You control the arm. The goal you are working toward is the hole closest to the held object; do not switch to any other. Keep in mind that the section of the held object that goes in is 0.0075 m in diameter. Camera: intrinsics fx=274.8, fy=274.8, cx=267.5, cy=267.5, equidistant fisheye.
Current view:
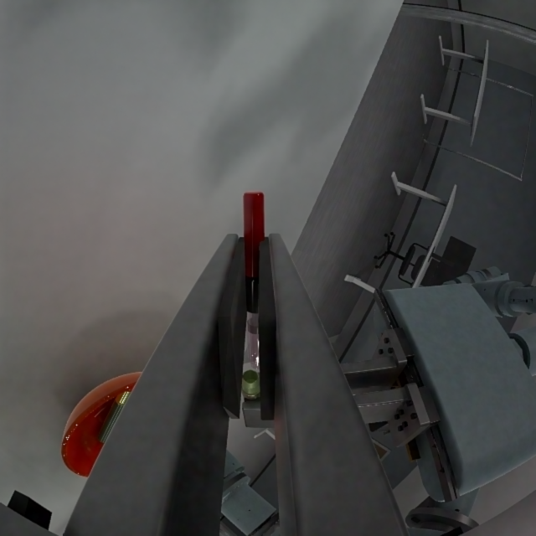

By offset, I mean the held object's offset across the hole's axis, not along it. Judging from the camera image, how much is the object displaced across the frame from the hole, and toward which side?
3.4 mm toward the right

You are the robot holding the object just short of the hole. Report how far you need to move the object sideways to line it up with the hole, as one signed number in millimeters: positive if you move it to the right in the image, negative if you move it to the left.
-3.4 mm

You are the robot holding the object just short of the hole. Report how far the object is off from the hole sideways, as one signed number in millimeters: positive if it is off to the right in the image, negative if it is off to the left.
+3.4 mm

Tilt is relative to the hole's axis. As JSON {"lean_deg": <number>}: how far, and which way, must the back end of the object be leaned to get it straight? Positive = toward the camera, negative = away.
{"lean_deg": 11.7}

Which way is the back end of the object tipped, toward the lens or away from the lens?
Away from the lens

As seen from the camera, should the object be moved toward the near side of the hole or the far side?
far

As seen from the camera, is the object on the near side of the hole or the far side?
near
